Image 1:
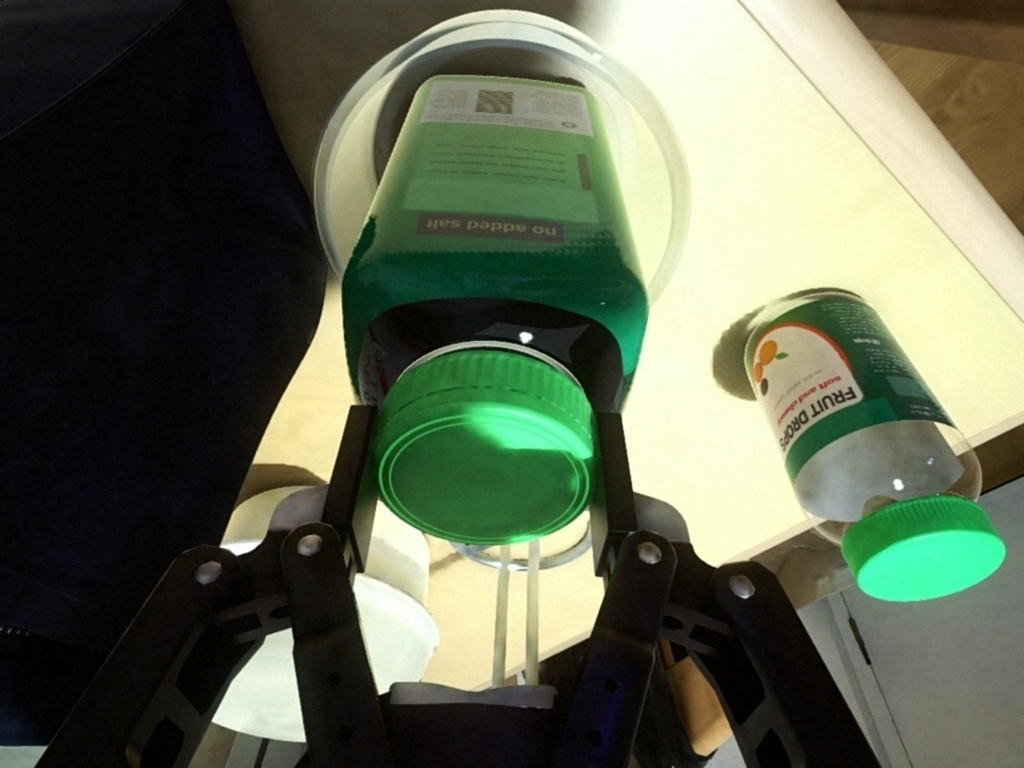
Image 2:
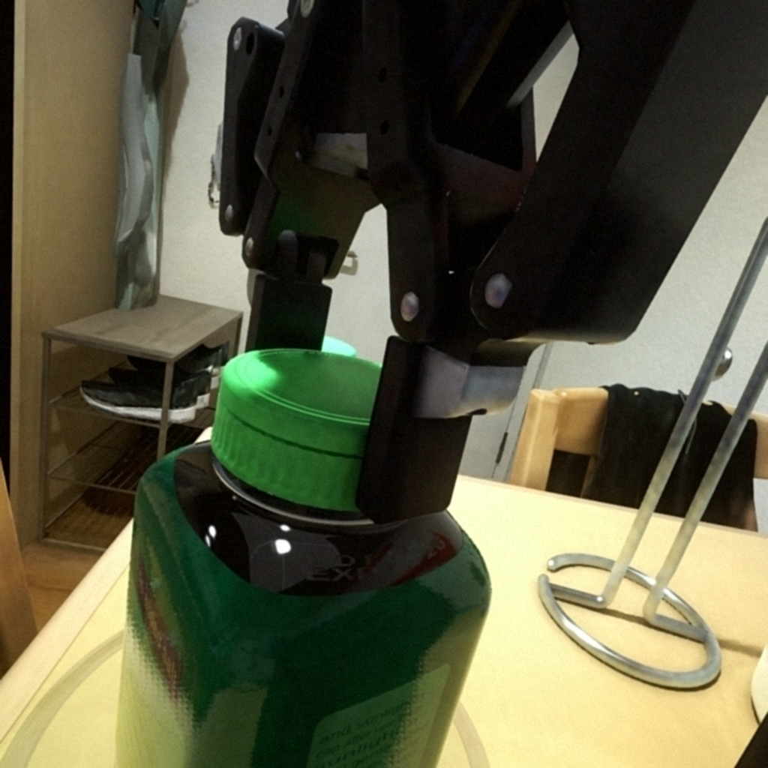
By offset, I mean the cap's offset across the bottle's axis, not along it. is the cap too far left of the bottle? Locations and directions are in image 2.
no

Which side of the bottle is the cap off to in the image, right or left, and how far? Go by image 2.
Right, 1 mm

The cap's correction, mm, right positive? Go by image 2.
-1 mm
